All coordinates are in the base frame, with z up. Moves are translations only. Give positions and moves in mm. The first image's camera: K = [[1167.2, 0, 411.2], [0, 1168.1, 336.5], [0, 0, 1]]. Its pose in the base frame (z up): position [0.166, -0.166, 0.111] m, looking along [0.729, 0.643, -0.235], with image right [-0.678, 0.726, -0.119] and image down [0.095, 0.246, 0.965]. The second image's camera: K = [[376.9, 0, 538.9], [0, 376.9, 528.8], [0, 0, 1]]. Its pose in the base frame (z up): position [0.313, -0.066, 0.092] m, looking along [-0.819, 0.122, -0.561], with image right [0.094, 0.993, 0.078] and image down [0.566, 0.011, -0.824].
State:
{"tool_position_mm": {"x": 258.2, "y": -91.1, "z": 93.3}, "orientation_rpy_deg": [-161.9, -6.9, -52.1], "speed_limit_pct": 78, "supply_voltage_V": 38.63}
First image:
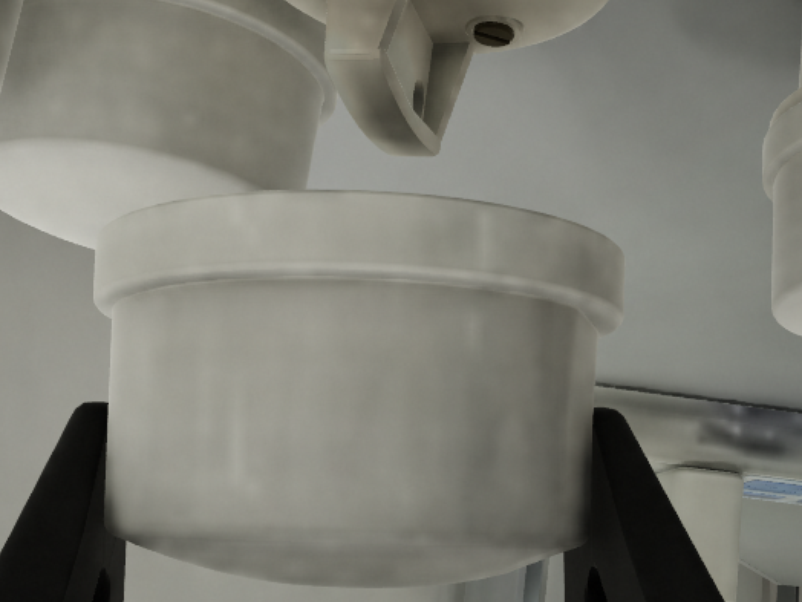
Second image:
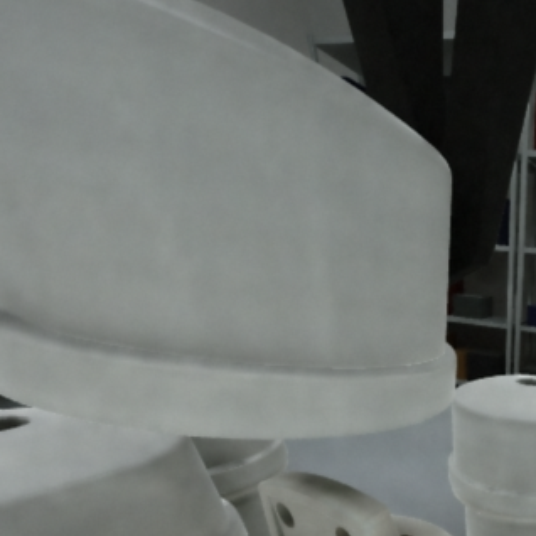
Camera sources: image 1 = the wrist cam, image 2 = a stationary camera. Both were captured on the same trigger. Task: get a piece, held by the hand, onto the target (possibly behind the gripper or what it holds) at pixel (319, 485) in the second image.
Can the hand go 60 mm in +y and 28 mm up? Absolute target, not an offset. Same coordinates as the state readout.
{"x": 258.2, "y": -31.1, "z": 121.3}
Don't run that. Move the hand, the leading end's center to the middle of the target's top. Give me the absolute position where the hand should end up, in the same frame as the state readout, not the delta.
{"x": 262.4, "y": -87.2, "z": 76.8}
